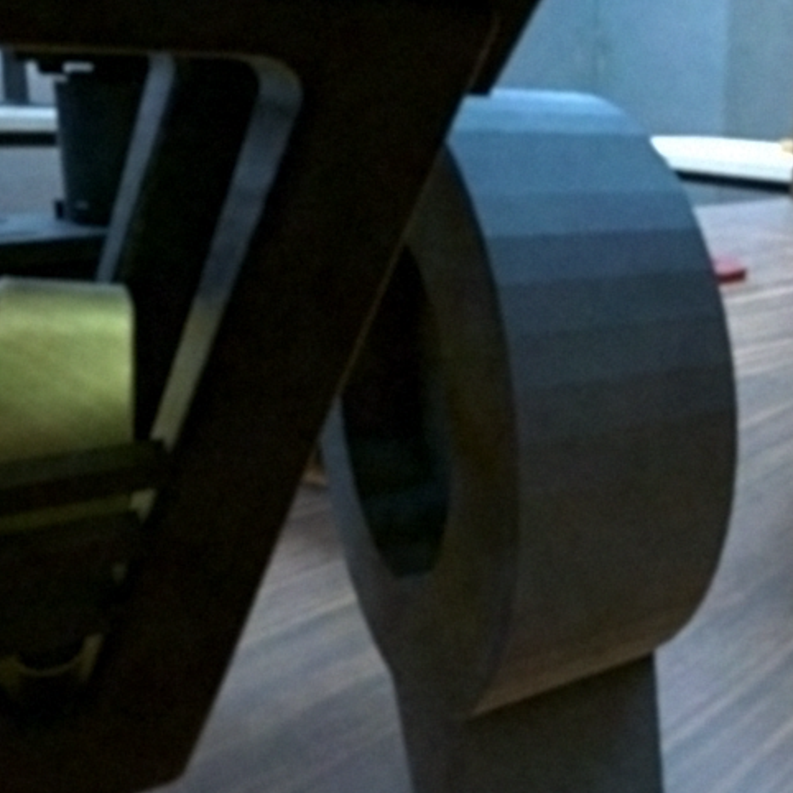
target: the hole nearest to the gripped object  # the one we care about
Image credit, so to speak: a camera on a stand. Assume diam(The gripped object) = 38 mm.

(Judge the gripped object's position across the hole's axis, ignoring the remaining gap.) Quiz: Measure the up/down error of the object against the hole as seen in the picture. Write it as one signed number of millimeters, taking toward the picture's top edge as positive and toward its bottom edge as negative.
-5.8 mm
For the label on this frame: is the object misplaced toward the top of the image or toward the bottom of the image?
Bottom
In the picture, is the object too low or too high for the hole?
It's too low in the picture.
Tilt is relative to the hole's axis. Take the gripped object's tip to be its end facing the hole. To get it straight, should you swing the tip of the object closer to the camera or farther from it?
closer
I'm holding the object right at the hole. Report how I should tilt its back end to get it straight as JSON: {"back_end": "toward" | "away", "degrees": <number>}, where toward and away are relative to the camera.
{"back_end": "away", "degrees": 2.5}
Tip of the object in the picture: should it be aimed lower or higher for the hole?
higher
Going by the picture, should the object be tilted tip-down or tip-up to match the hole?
tip-up
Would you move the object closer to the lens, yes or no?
No
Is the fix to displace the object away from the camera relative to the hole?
Yes
